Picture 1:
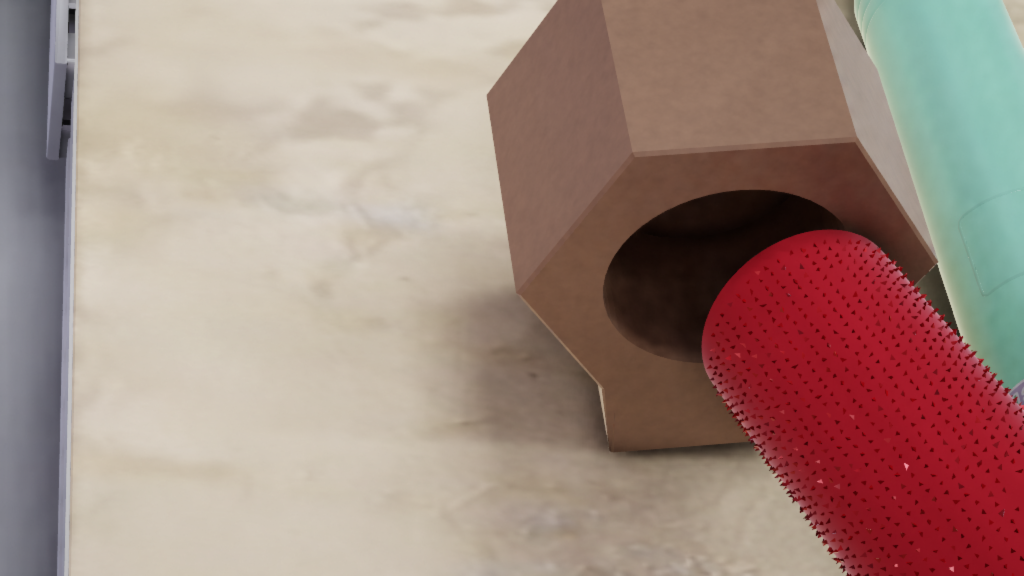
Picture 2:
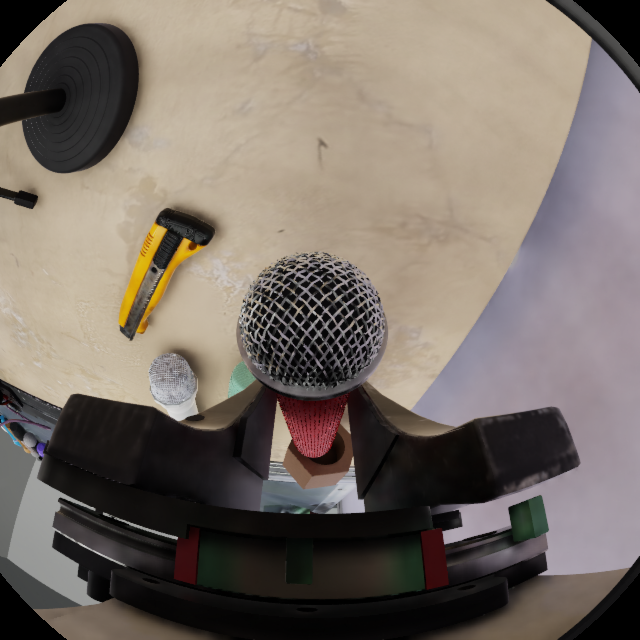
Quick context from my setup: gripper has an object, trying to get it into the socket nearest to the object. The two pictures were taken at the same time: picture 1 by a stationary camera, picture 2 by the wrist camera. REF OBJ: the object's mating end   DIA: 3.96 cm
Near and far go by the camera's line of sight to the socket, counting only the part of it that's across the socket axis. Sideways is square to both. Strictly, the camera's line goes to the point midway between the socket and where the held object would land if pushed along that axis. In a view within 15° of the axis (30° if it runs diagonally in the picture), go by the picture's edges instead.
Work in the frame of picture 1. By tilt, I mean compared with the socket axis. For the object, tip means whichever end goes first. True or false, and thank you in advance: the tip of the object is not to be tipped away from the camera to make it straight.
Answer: True
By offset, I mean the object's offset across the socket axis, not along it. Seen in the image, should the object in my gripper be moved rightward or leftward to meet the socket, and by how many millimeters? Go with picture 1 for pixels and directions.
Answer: Leftward, 10 mm
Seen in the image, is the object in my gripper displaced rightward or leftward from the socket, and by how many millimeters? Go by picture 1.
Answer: Rightward, 10 mm
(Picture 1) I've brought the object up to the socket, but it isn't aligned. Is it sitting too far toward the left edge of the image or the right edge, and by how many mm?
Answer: The right edge, 10 mm
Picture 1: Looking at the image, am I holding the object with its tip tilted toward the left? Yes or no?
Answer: Yes
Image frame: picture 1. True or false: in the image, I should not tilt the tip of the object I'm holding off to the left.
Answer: True
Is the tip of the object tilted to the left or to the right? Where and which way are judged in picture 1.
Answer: The tip is tilted to the left.
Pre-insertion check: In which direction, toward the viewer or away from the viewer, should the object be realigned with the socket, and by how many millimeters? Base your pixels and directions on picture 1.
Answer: Toward the viewer, 7 mm
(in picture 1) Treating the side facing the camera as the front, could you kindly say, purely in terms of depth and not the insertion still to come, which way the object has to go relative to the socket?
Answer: Toward the front
